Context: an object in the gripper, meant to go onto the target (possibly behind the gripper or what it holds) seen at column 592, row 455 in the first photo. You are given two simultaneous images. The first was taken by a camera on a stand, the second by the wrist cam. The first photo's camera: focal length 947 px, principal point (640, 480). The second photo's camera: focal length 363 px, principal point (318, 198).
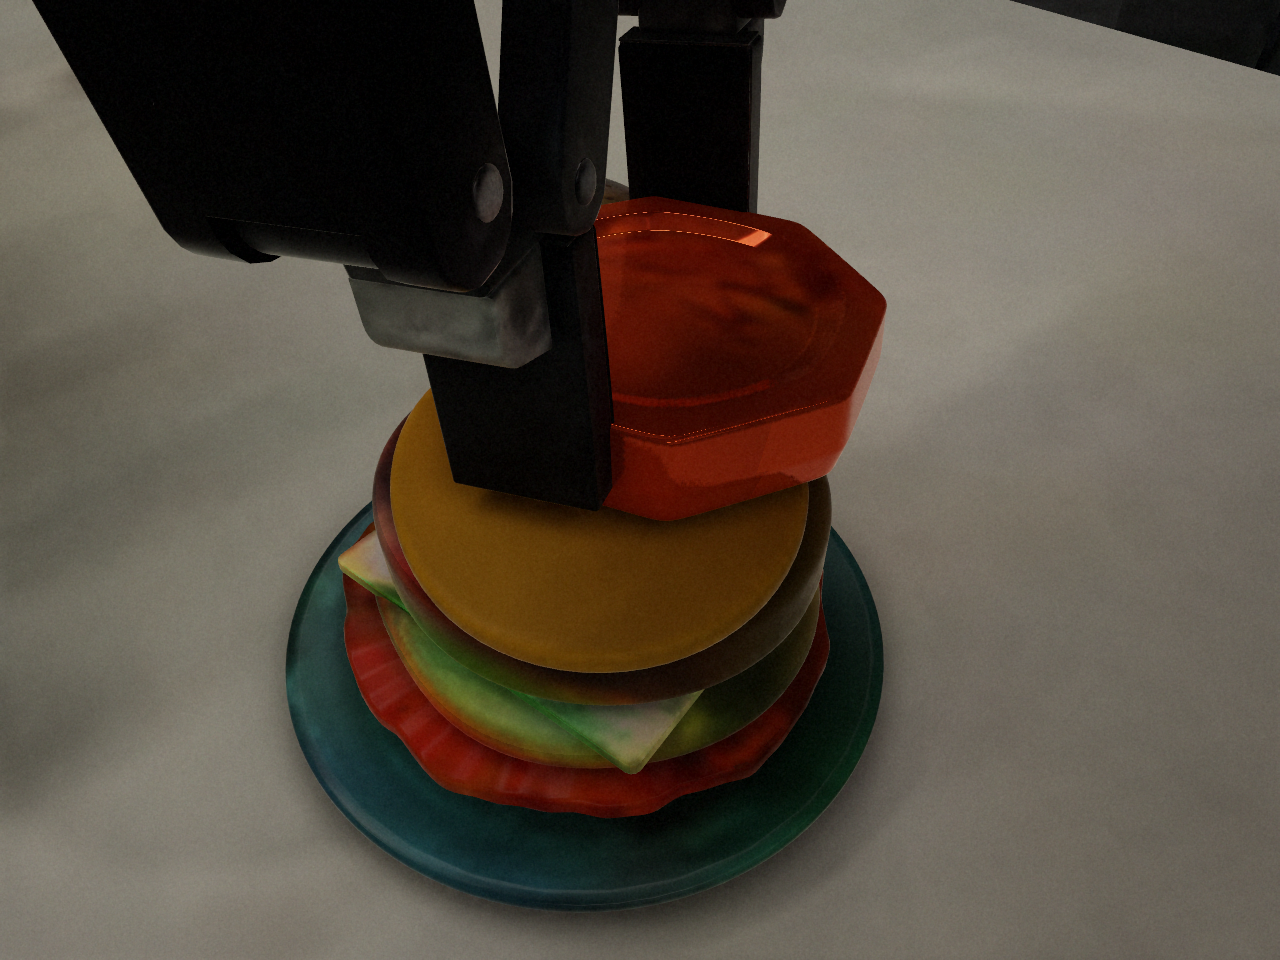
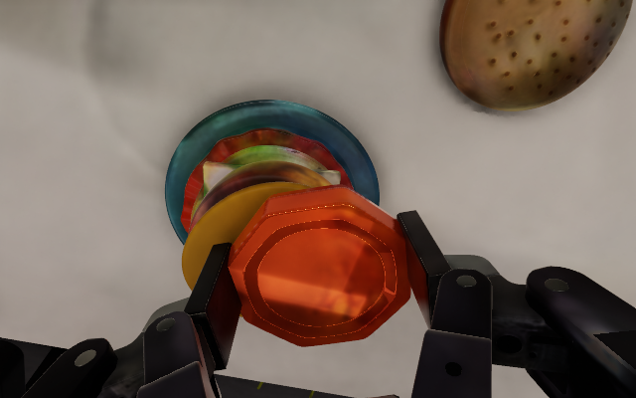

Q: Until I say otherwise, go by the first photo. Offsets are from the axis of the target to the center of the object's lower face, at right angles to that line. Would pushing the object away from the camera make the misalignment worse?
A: Yes
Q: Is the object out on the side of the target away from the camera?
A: Yes
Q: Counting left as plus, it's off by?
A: -10 mm
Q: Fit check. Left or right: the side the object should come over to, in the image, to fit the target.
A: Left
